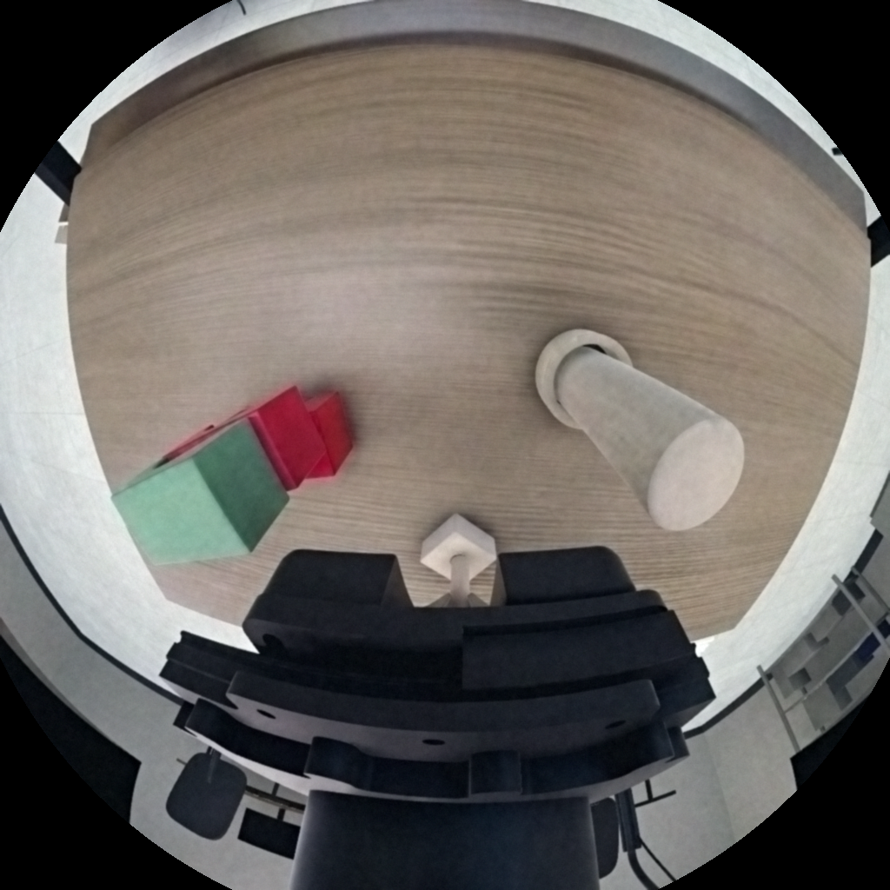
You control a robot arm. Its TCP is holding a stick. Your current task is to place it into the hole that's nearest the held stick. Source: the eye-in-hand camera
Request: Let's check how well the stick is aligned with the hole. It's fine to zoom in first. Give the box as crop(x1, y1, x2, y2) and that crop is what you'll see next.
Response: crop(410, 530, 520, 640)
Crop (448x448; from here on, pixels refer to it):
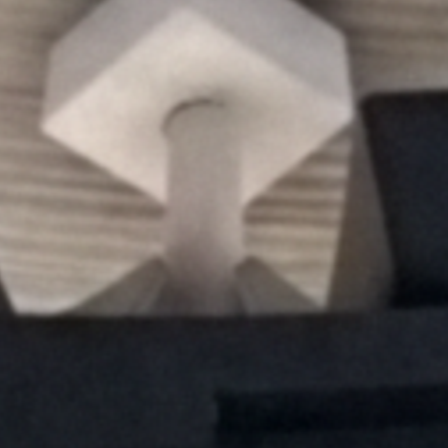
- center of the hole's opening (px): x=200, y=129
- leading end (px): x=204, y=126
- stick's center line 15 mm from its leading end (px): x=203, y=216
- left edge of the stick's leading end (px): x=168, y=126
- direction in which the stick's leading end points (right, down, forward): [0.04, -0.44, 0.90]
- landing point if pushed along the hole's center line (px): x=204, y=107
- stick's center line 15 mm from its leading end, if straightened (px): x=203, y=214
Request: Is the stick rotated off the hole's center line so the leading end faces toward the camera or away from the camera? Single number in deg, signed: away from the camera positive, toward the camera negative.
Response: -2
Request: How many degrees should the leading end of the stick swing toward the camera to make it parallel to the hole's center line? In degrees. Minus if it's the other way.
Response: -2
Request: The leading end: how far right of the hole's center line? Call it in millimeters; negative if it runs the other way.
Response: +0.4
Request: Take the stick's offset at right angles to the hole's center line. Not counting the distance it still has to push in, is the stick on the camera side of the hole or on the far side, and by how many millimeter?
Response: On the camera side, 4.0 mm.
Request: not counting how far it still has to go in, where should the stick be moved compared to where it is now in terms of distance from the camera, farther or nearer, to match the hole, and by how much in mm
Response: farther, 4.0 mm
